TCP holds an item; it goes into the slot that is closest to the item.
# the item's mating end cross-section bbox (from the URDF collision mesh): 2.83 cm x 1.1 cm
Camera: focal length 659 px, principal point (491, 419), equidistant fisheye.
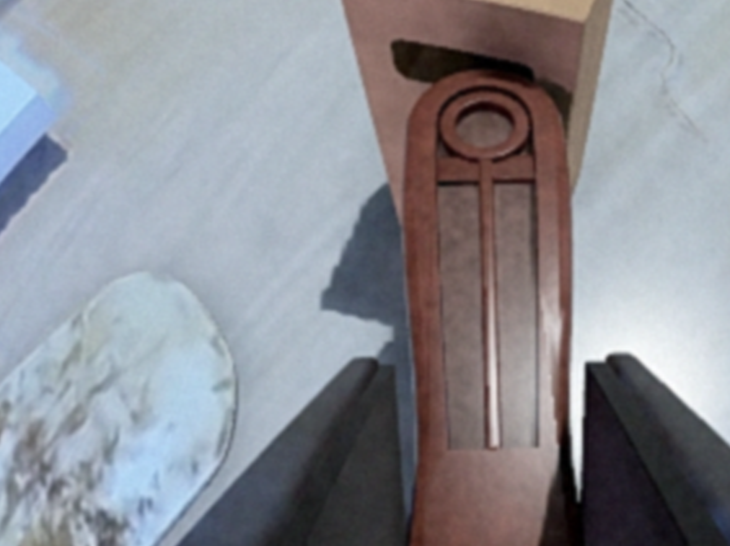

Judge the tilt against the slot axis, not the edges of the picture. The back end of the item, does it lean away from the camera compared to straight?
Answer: No

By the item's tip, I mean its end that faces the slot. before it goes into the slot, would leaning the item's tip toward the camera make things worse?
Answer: no

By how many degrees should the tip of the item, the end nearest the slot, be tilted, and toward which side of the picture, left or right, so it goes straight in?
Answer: 18° to the right

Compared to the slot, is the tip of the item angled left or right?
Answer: Left.

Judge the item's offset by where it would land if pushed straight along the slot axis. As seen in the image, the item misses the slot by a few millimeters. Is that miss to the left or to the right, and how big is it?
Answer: To the right, 4.8 mm
